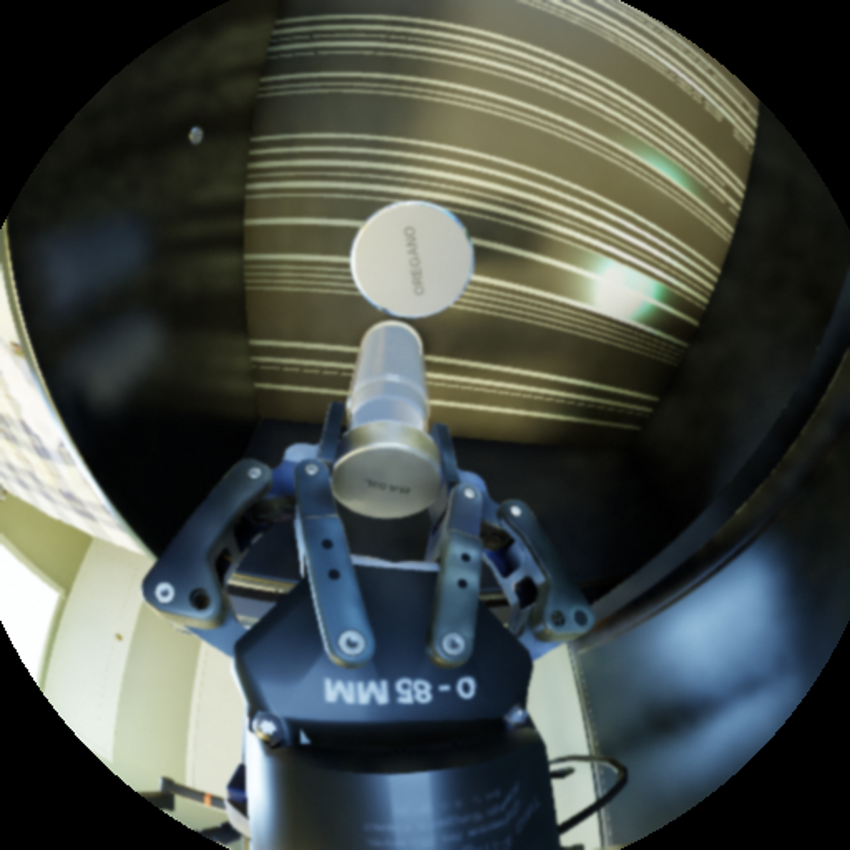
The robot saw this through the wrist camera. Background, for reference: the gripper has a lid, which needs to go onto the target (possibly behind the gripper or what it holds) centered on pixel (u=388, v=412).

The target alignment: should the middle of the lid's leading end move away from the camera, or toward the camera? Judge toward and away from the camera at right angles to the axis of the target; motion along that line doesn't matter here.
away
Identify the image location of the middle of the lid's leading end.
(386, 461)
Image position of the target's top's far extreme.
(386, 443)
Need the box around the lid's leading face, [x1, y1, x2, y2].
[333, 419, 440, 495]
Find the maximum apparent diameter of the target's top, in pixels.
83 px
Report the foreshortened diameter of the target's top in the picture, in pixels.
65 px
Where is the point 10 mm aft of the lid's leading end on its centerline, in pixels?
(386, 480)
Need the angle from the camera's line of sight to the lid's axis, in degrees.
46°
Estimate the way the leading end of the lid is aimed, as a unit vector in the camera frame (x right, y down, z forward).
[-0.07, -0.63, 0.77]
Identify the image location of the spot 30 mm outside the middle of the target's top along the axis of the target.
(386, 455)
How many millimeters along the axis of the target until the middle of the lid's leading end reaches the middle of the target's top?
37.1 mm
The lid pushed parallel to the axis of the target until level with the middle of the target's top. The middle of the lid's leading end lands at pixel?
(388, 408)
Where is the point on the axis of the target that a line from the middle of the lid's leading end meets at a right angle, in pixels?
(385, 467)
